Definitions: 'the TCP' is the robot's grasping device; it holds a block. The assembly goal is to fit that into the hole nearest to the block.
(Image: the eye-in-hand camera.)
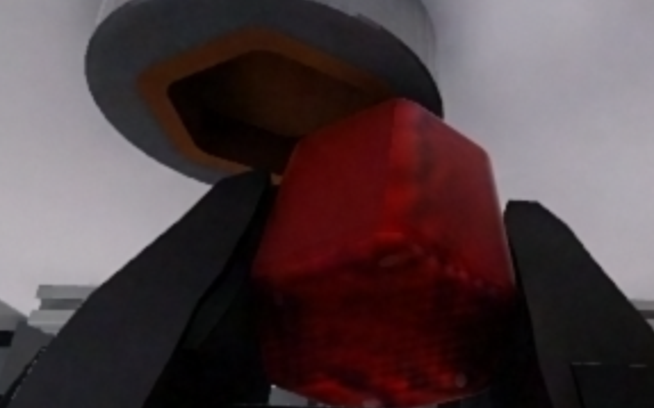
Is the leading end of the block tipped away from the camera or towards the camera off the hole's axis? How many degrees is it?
away, 26°

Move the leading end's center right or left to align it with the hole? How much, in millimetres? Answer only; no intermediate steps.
left, 24.7 mm

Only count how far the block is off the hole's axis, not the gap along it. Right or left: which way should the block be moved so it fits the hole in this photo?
left

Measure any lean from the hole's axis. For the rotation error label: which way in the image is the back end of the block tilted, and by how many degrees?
Left, 7°

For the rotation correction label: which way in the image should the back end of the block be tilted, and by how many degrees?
Right, 7°

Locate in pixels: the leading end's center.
[392, 190]

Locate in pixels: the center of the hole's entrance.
[280, 125]

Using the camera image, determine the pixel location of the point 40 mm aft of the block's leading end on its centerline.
[379, 340]

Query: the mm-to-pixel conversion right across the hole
4.7

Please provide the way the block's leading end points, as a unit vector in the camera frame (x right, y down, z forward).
[-0.01, -0.62, 0.79]

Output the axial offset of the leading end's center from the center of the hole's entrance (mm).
15.9 mm

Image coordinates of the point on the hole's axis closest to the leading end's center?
[273, 188]

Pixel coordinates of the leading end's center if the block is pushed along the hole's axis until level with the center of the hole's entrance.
[392, 129]
